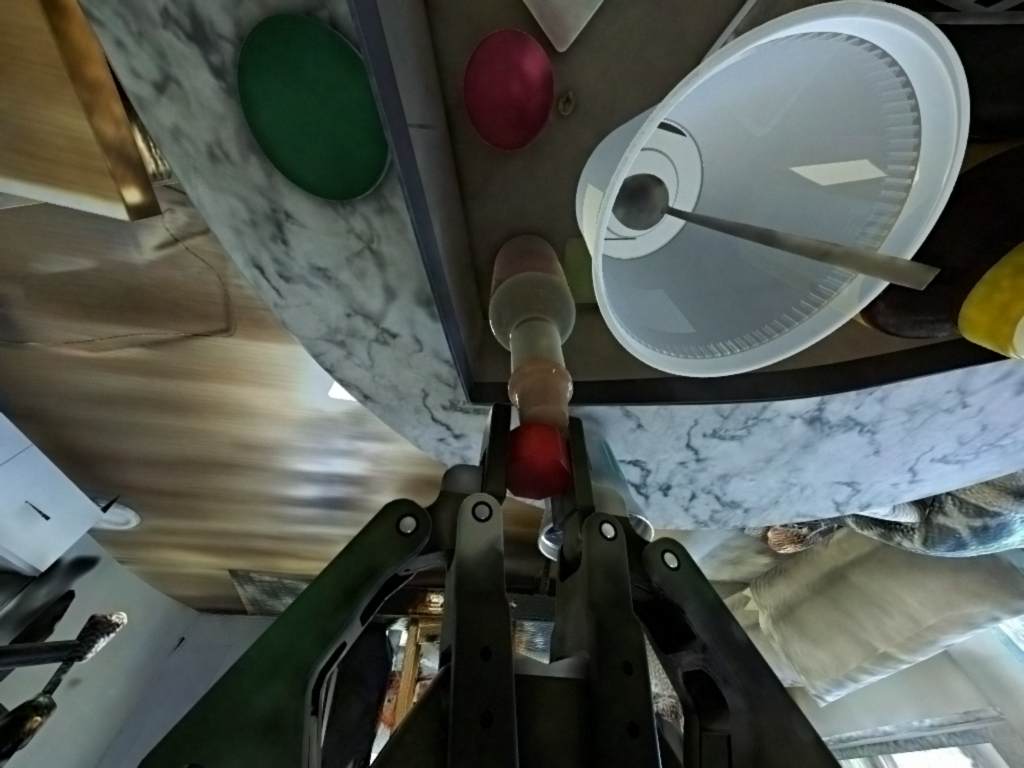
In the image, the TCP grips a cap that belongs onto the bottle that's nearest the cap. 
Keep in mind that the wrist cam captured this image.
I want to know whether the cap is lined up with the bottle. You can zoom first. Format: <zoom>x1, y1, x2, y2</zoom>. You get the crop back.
<zoom>470, 380, 590, 500</zoom>
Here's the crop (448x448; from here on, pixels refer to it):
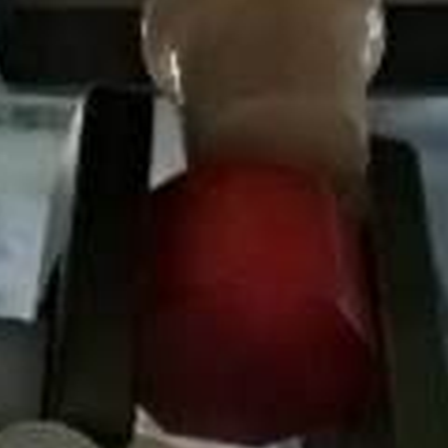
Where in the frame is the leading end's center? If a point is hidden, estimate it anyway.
(239, 246)
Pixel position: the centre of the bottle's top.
(277, 162)
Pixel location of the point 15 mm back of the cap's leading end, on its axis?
(248, 371)
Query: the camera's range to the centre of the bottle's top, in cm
11.9 cm
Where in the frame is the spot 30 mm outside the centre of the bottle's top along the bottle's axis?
(307, 436)
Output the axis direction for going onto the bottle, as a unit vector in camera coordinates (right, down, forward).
[0.00, -0.61, 0.79]
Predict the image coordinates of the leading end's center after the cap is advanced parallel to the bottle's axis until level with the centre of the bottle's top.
(238, 229)
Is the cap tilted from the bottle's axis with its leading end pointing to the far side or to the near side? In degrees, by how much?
Far side, 1 degree
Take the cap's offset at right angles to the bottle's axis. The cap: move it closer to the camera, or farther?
Closer
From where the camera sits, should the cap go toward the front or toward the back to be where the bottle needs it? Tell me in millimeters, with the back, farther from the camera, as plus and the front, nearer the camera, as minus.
-9.1 mm
